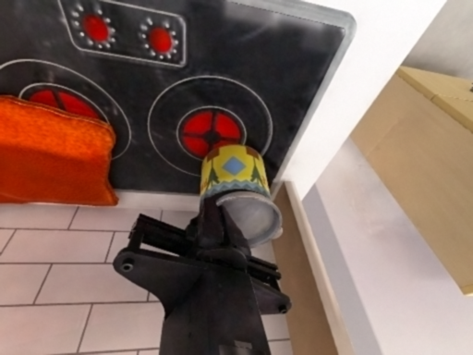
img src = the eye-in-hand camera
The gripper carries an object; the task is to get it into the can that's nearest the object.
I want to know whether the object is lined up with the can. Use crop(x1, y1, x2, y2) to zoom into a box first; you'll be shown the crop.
crop(200, 130, 360, 290)
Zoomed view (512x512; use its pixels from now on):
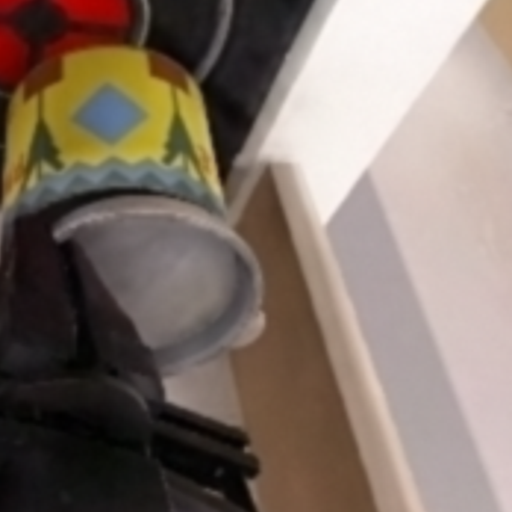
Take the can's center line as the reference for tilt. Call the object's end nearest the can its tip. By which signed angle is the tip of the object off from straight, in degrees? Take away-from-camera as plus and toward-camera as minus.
+12°
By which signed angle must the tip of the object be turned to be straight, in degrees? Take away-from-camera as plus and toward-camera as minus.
-12°
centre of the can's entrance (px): (115, 256)
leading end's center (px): (134, 277)
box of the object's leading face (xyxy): [25, 194, 241, 346]
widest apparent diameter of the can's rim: 216 px
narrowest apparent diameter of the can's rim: 117 px
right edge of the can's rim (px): (223, 247)
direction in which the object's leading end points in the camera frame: [-0.05, -0.59, 0.80]
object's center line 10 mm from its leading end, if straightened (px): (137, 311)
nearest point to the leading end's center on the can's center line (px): (117, 277)
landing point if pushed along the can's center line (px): (132, 256)
